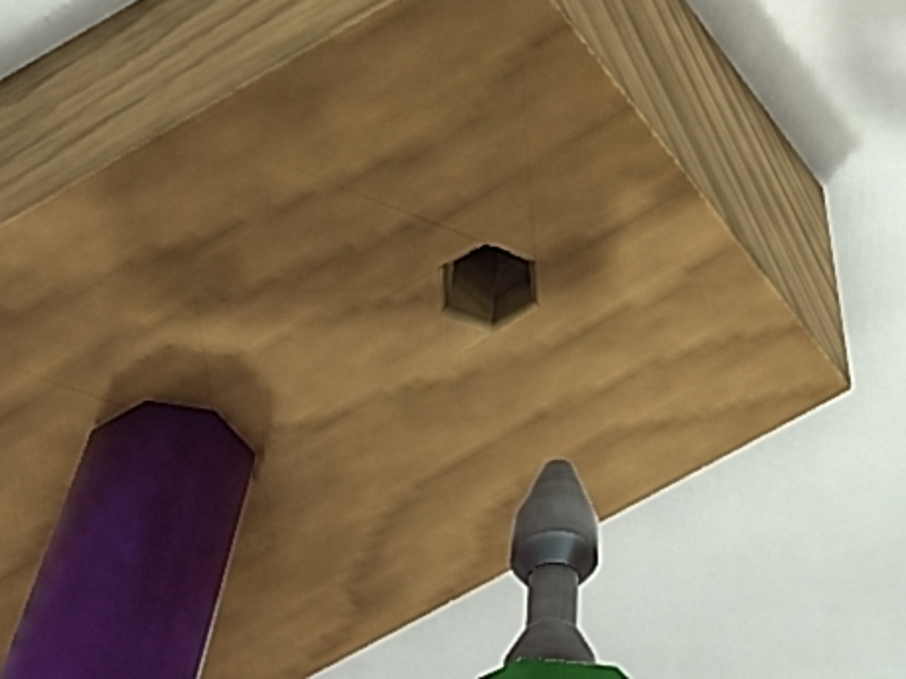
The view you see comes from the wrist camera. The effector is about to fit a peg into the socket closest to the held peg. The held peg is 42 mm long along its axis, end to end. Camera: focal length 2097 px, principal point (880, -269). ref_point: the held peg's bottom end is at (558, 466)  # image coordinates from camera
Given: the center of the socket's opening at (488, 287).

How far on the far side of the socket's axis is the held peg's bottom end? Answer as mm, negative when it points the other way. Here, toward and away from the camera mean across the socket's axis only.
-8.7
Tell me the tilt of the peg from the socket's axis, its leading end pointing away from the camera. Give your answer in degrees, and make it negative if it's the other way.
-6
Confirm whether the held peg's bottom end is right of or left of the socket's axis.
Right
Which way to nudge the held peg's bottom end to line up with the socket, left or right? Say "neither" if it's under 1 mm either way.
Left
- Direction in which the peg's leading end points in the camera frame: [-0.10, -0.50, 0.86]
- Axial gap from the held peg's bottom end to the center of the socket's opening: 26.1 mm
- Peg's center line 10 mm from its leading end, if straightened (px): (552, 608)
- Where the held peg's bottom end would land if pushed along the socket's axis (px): (569, 183)
